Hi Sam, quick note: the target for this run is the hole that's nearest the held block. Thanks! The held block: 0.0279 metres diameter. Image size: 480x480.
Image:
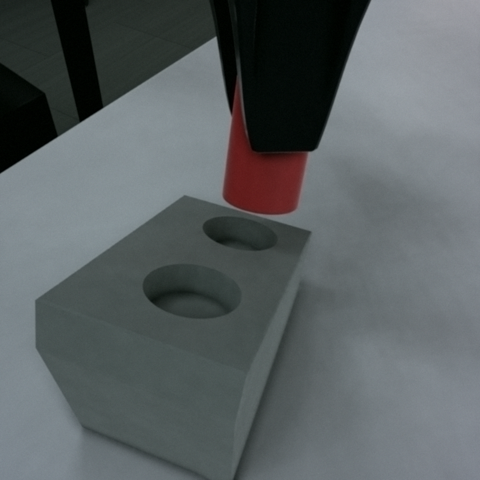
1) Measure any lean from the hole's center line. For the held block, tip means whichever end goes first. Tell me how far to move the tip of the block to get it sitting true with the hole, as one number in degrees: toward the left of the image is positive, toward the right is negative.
3°
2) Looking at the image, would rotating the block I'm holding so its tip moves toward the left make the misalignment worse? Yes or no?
No
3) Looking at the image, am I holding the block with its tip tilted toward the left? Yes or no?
No
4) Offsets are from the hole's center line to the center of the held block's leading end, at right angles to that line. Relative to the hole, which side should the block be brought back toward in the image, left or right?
Left
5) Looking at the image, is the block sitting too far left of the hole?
No
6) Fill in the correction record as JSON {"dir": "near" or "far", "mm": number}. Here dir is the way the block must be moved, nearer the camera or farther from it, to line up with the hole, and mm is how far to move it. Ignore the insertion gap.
{"dir": "far", "mm": 1.6}
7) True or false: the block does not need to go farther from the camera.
False
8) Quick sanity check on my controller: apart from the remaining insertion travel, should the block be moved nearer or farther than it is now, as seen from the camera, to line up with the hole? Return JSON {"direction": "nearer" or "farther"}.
{"direction": "farther"}
